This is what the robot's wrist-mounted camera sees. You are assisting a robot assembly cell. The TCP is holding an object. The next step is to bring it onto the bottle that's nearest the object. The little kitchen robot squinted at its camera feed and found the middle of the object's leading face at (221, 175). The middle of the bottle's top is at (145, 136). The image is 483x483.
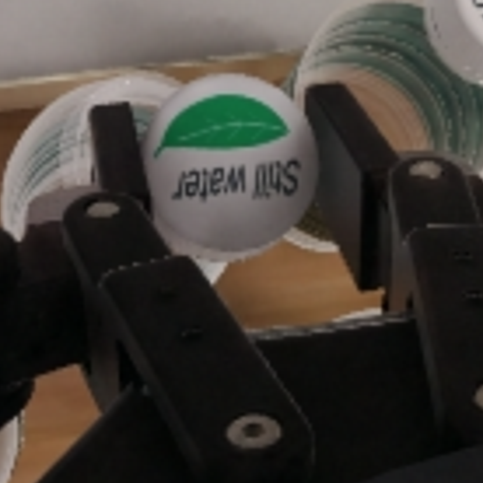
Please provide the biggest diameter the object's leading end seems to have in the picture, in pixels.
175 px

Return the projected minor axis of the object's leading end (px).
172 px

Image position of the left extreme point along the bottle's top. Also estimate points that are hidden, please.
(77, 136)

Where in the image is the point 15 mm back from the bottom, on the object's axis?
(230, 161)

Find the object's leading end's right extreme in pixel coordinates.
(307, 172)

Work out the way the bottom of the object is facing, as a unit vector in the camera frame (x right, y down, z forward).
[0.06, 0.25, 0.97]

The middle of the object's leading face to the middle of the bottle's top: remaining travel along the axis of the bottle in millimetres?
Can't tell exactly from nearly end-on: about 0 to 14 mm. A side view would settle it.

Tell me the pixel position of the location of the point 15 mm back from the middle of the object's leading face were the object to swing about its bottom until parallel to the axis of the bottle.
(233, 157)

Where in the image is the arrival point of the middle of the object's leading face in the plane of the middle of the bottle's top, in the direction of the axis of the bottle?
(218, 178)

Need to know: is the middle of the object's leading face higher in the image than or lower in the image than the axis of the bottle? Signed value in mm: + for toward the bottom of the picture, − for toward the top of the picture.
8.3

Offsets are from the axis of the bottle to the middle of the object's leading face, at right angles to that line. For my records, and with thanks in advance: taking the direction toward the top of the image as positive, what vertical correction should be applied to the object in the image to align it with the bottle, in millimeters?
+8.3 mm

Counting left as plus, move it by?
13.6 mm
